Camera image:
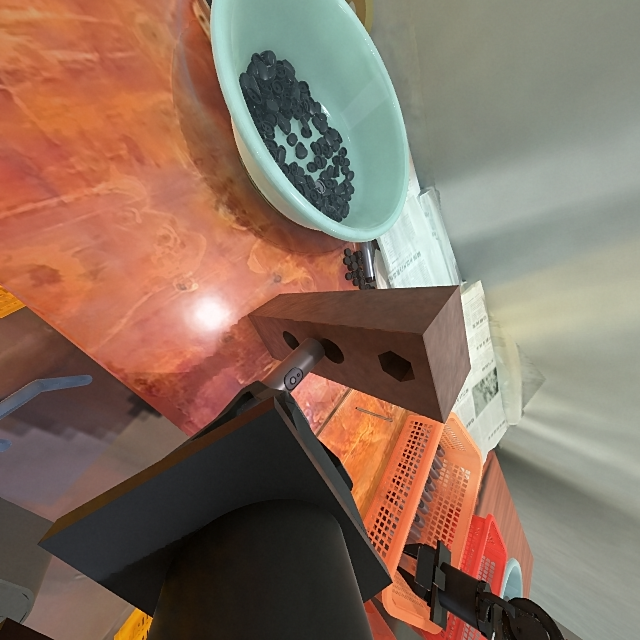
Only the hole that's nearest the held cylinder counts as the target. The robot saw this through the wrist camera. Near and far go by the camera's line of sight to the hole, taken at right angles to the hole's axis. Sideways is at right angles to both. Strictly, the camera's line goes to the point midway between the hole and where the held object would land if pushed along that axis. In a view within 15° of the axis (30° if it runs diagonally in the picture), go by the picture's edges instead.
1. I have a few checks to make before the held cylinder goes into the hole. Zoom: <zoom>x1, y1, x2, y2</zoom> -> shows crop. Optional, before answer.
<zoom>260, 290, 380, 410</zoom>
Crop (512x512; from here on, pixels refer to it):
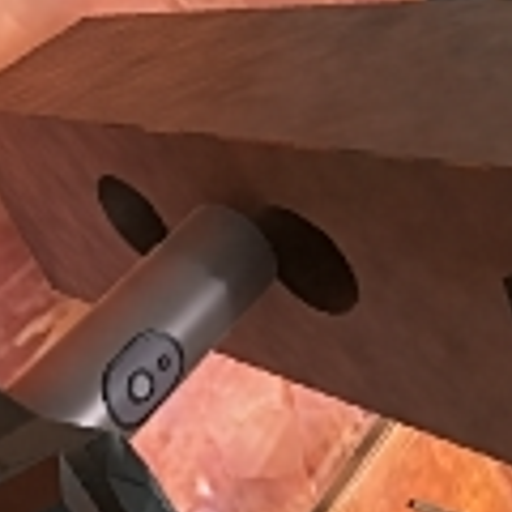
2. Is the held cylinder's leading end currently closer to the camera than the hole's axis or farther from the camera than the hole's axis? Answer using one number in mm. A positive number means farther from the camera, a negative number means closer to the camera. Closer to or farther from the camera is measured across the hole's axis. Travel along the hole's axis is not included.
9.7
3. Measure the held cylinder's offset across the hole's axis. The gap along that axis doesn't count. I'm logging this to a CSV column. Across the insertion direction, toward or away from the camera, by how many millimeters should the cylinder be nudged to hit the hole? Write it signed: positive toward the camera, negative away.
9.7
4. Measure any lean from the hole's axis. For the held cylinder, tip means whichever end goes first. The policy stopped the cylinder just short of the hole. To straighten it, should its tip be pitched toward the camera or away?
Its tip should be pitched toward the camera.
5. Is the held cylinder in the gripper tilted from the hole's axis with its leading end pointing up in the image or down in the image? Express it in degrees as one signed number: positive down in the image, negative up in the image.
-3.4
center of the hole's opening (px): (303, 261)
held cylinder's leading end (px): (233, 246)
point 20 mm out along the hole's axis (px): (238, 324)
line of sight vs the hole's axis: 61.4°
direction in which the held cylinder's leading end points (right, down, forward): [0.58, -0.53, 0.62]
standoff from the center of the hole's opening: 4.8 mm
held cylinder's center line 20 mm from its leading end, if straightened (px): (167, 306)
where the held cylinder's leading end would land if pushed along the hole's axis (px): (248, 233)
